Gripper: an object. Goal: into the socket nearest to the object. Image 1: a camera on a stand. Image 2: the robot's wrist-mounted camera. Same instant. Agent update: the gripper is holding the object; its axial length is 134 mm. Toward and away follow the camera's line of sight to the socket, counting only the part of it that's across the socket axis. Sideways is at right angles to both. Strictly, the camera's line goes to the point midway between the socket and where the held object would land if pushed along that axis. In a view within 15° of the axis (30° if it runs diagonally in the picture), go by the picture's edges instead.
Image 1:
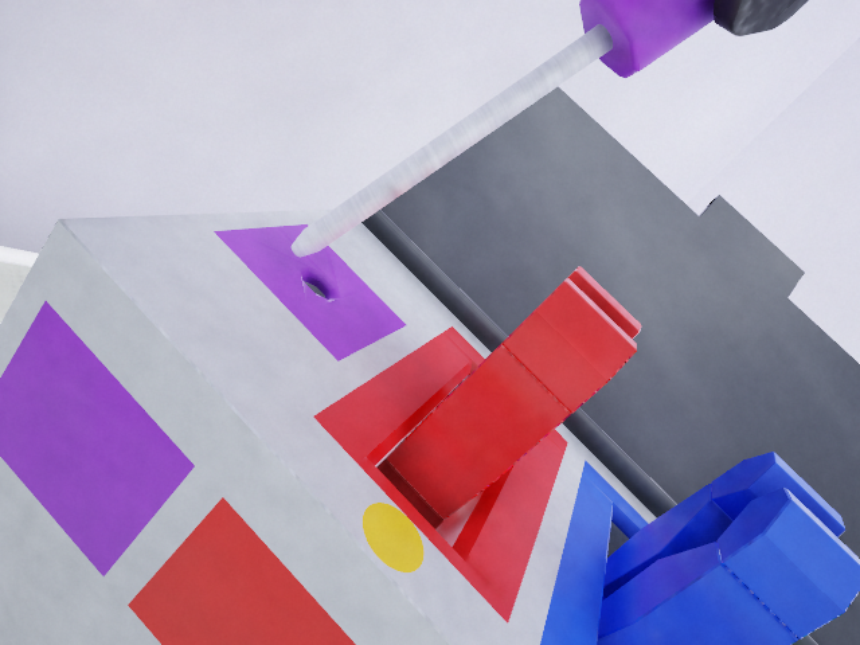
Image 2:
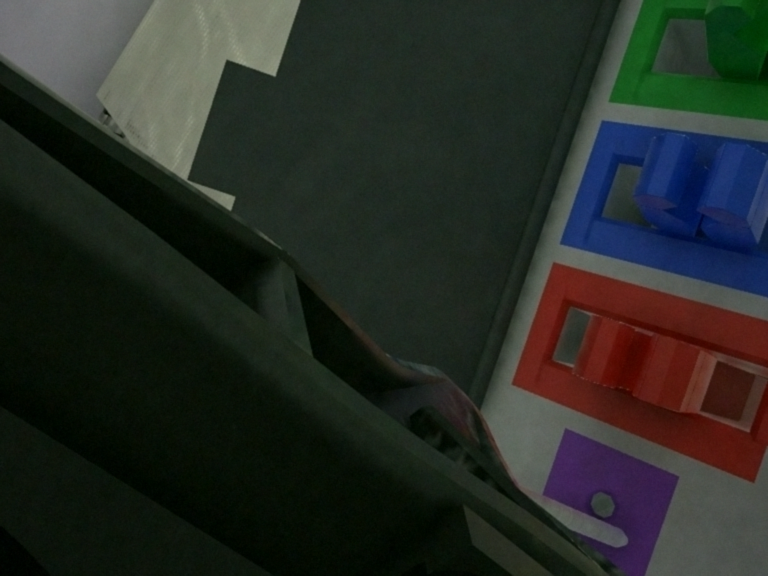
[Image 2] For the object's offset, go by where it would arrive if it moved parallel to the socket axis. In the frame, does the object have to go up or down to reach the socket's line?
It has to go up in the frame.
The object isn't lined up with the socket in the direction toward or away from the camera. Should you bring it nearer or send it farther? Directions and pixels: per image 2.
Farther
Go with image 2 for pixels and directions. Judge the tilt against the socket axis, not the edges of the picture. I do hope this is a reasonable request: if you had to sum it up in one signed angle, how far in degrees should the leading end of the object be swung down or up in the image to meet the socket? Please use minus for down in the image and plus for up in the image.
+21°
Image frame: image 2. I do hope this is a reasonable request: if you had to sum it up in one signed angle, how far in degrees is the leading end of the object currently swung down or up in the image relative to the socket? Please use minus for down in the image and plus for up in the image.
-21°
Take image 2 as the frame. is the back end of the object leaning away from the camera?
yes
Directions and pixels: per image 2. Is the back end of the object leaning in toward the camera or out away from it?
away
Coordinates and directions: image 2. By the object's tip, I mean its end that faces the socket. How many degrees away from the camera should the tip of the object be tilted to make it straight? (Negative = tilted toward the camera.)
3°
